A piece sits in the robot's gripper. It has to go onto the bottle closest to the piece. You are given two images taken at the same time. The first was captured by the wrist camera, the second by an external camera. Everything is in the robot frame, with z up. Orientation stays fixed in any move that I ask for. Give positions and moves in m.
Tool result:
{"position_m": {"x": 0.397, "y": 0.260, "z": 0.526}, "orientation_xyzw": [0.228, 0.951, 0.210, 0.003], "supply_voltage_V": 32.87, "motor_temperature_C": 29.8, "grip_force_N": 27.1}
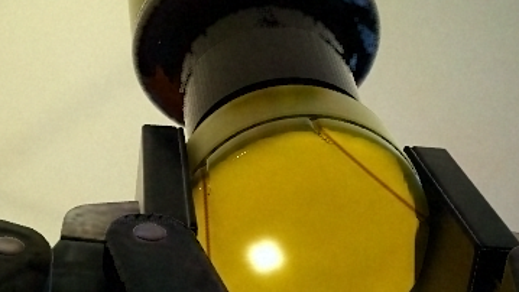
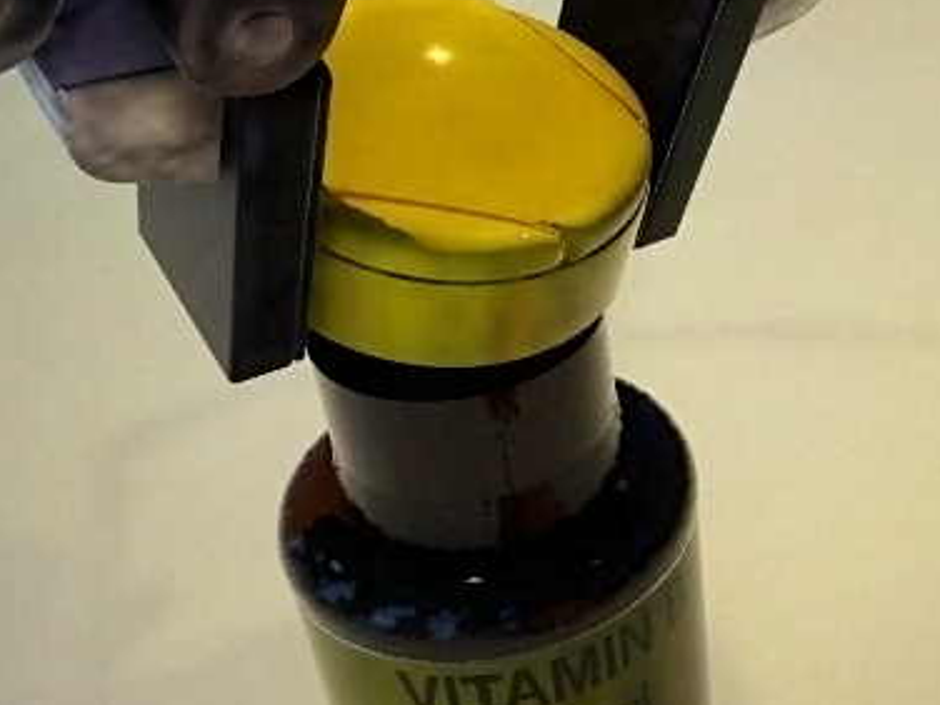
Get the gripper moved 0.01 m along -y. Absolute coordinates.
{"x": 0.397, "y": 0.250, "z": 0.526}
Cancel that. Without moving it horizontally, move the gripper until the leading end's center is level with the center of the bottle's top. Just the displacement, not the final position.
{"x": 0.000, "y": 0.000, "z": -0.010}
